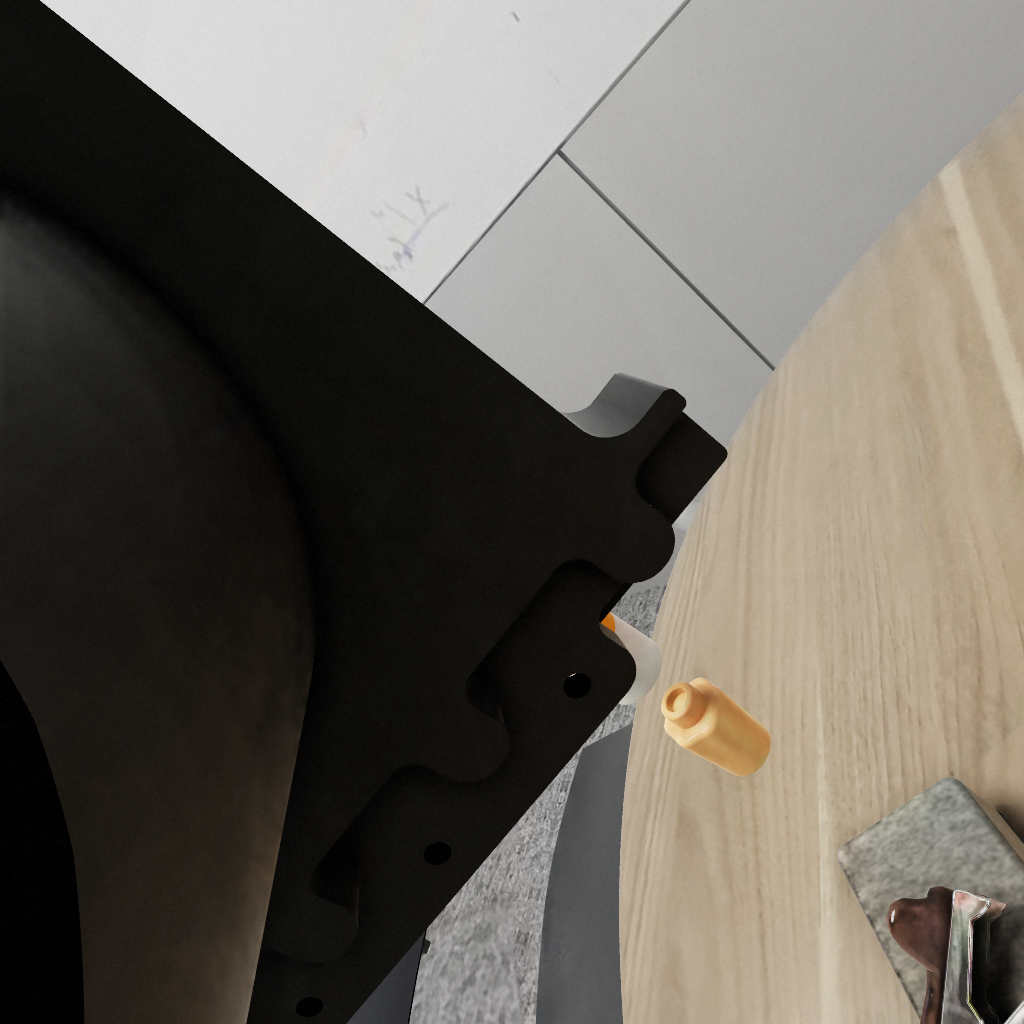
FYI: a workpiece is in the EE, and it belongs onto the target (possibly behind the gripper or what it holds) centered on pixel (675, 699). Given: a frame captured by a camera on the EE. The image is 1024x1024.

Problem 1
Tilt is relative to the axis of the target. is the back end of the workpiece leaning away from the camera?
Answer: no
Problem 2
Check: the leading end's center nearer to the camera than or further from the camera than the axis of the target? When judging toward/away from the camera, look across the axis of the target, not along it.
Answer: Nearer
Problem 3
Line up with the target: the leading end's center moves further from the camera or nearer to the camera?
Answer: Further
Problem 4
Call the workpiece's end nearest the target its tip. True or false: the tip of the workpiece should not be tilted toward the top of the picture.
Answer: True
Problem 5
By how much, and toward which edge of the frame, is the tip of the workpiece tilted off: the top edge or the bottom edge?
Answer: 2° toward the top edge
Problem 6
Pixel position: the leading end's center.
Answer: (635, 671)
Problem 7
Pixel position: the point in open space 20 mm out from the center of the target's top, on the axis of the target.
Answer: (622, 662)
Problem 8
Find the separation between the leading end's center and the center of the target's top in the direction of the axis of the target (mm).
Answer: 18 mm
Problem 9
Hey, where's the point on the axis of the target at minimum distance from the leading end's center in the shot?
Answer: (627, 665)
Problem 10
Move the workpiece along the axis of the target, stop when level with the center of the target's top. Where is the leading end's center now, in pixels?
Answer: (684, 705)
